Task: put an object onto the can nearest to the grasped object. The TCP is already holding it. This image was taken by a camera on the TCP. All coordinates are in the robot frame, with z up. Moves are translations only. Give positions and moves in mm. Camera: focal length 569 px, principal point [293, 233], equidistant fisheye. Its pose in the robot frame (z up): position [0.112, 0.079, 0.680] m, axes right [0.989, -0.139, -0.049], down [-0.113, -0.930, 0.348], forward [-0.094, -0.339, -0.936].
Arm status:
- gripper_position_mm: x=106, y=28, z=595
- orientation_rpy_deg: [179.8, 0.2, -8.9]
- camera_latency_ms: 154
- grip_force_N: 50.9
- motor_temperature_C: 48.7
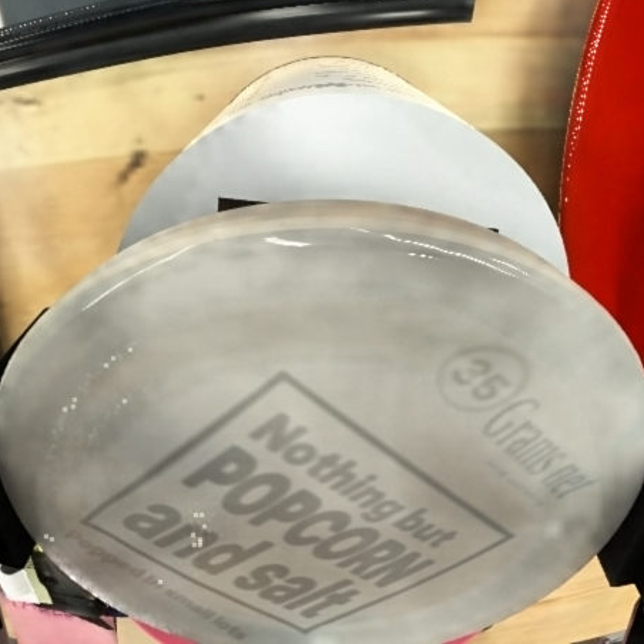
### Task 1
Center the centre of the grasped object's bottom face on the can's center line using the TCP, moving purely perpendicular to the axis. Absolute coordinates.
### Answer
x=110, y=34, z=595
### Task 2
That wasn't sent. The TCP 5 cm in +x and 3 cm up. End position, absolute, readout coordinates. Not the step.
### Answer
x=156, y=28, z=625
